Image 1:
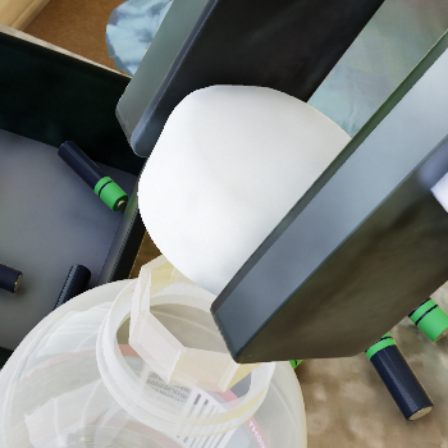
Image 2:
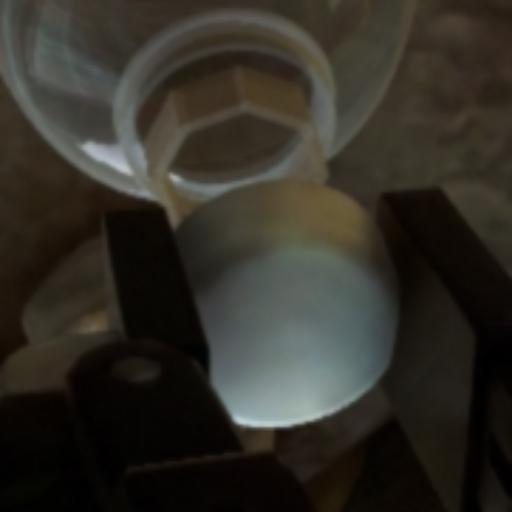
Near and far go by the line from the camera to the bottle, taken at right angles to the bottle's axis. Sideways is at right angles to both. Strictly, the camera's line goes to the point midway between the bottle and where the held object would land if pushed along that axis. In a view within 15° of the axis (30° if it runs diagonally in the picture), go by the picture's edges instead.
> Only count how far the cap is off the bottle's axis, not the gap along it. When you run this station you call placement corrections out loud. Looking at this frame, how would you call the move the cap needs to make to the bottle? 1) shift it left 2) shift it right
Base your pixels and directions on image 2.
1

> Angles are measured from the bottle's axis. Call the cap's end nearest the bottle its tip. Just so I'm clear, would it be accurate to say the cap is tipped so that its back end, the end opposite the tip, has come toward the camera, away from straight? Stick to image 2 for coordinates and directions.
Yes

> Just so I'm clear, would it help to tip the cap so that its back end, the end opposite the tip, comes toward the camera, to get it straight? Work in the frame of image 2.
No

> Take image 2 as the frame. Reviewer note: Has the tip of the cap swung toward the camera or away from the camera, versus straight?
The tip has swung 7.1° away from the camera.

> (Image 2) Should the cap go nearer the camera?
Yes

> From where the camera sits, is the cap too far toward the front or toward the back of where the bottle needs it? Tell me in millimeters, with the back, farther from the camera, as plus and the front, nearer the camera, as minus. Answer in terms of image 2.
+1.6 mm

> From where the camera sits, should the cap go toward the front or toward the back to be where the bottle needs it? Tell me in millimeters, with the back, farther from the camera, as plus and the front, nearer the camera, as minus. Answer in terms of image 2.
-1.6 mm

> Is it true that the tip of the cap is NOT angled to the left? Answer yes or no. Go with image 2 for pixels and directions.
no

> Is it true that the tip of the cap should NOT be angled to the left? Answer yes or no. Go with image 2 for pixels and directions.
yes

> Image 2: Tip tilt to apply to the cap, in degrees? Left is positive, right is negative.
-2.9°
